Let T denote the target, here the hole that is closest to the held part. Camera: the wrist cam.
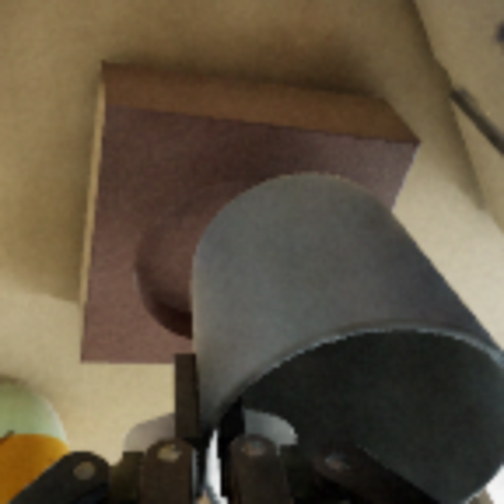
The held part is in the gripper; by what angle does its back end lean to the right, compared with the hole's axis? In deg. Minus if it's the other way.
-2
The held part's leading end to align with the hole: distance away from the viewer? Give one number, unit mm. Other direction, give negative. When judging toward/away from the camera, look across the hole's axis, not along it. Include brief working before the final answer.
Leading end at (296, 268), hole at (236, 269)
Gap along the axis ≈ 29.0 mm
Pushed straight in, it lands at (278, 225)
Its miss has a component of 26.9 px toward the viewer
Scale that way ≈ 1.92 px/mm
Offset = 26.9 / 1.92 = 14.0 mm
So: 14.0
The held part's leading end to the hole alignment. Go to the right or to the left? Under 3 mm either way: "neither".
Left
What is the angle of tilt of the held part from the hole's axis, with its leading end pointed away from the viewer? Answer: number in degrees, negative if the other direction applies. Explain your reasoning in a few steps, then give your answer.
If it were straight, the held part would be seen about 41° from end-on
It's seen about 36° from end-on
Its back end leans 41 - 36 = 5° toward the viewer, so its leading end points away from the viewer
So: 5
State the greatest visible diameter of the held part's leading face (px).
212
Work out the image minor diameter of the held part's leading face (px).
170
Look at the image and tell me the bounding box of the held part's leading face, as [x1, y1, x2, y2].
[192, 172, 399, 348]
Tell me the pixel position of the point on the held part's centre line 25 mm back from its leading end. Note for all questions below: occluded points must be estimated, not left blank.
(311, 309)
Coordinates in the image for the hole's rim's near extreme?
(203, 187)
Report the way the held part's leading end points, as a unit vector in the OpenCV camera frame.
[-0.11, -0.60, 0.79]
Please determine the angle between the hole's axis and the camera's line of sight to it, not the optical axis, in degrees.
39
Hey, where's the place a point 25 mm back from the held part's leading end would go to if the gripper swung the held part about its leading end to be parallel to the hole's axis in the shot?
(315, 312)
